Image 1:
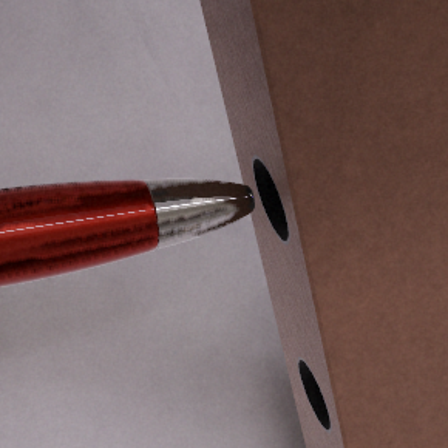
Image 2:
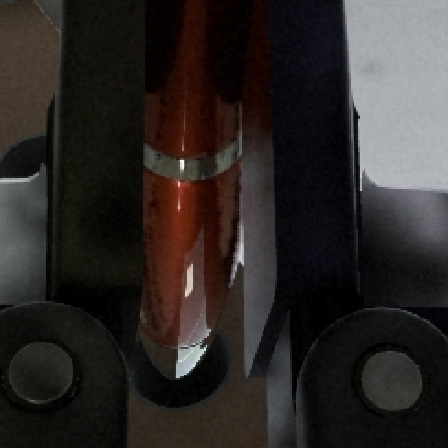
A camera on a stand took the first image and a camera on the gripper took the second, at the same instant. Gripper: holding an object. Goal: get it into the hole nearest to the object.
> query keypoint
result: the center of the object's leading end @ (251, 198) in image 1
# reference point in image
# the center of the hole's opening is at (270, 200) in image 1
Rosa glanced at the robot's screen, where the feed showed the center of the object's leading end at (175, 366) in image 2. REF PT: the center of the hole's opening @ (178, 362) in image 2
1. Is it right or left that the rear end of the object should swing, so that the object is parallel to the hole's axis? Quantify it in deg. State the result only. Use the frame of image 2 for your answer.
Left, 6 deg
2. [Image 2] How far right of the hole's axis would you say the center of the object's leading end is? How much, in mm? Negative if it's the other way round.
-0.5
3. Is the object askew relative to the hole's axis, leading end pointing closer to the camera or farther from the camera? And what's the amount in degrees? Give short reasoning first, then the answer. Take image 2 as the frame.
If it were straight, the object would be seen about 34° from end-on
It's seen about 25° from end-on
Its rear end leans 34 - 25 = 9° closer to the camera, so its leading end points farther from the camera
Answer: Farther, 9 deg
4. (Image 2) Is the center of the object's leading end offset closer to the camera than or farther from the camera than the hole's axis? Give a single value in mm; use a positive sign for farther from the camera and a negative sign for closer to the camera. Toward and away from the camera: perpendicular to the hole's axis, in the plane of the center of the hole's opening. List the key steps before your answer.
Image 2: leading end at (175, 366), hole at (178, 362)
Image 1: leading end at (251, 198), hole at (270, 200)
Let g be the gap along the axis, d the offset away from image 2's camera, and s the offset to the right in image 2
s ≈ -0.5 mm
In image 2 it looks -0.4 mm out along the axis: 0.56 g + 0.83 d = -0.4
In image 1 it looks 2.5 mm out along the axis: 0.98 g + 0.17 d + 0.13 s = 2.5
Solving: g = 3.1 mm, d = -2.5 mm
Answer: -2.5
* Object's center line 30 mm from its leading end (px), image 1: (44, 232)
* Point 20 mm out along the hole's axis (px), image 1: (143, 247)
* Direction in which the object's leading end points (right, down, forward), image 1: [0.93, -0.21, 0.31]
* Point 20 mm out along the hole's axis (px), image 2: (159, 267)
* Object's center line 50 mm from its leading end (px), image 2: (182, 146)
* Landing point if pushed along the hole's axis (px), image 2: (178, 380)
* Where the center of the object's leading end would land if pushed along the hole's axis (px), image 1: (271, 191)
